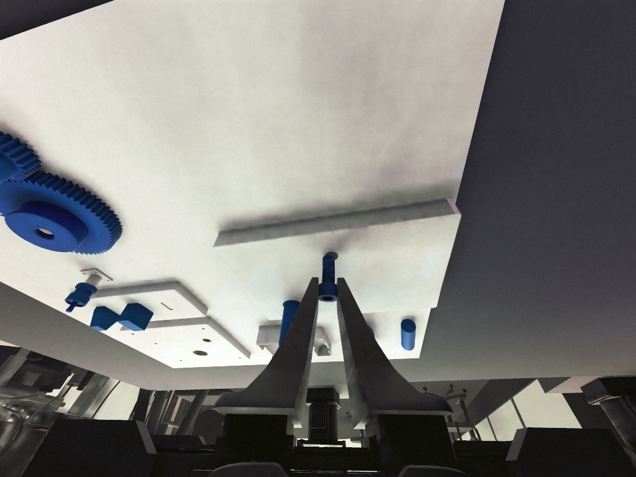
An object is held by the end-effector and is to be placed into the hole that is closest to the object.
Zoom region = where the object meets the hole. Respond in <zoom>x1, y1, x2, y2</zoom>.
<zoom>270, 230, 370, 330</zoom>
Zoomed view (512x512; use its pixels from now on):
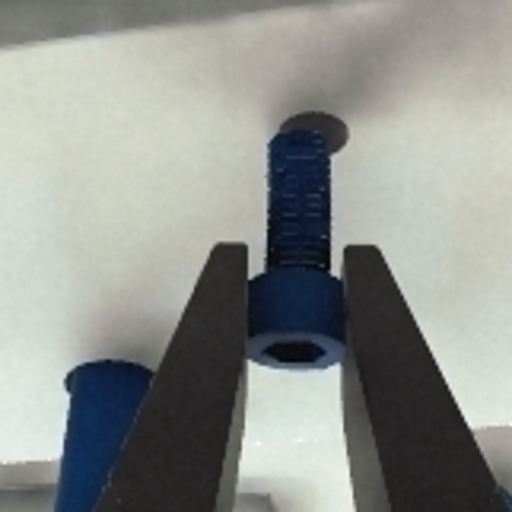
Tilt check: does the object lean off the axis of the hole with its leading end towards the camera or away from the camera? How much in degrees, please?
9° towards
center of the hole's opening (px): x=313, y=135
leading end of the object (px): x=299, y=142
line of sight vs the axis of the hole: 50°
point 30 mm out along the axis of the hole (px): x=316, y=340
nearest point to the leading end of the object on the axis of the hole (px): x=313, y=144
